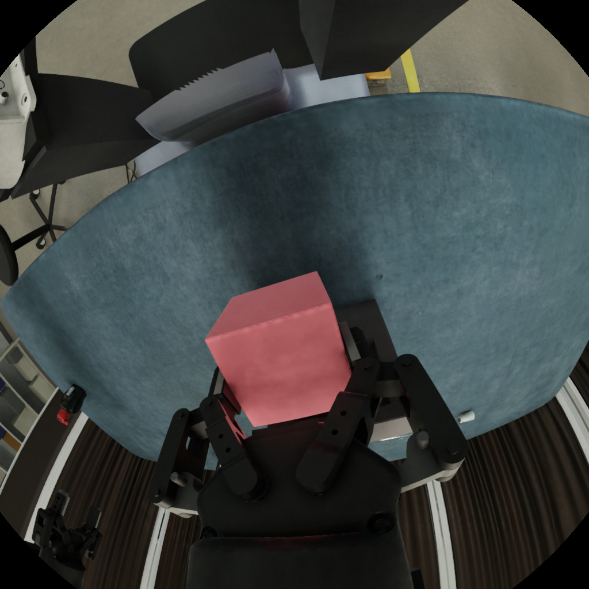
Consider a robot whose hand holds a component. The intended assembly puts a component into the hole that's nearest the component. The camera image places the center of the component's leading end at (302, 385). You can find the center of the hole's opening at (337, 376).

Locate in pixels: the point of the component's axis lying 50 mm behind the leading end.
(280, 328)
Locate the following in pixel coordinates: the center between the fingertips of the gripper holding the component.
(287, 348)
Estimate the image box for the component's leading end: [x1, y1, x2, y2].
[253, 348, 358, 427]
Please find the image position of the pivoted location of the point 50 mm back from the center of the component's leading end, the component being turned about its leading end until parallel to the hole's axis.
(279, 337)
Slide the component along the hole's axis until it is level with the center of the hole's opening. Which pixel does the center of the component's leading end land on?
(306, 392)
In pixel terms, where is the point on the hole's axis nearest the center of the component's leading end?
(335, 369)
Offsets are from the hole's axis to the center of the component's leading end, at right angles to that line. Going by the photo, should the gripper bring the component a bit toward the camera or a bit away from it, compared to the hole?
A bit away from the camera, 3.1 mm.
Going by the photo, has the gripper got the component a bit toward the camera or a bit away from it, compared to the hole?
A bit toward the camera, 3.1 mm.
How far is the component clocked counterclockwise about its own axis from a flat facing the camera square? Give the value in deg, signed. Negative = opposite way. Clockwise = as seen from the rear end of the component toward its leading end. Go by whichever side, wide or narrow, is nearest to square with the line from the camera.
-12
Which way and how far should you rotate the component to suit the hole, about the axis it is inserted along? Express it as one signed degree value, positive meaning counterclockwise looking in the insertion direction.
-6°
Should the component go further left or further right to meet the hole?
right
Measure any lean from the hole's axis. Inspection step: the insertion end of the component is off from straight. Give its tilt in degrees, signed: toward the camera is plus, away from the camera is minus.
12°
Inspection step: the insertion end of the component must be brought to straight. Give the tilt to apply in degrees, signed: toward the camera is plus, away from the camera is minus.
-12°
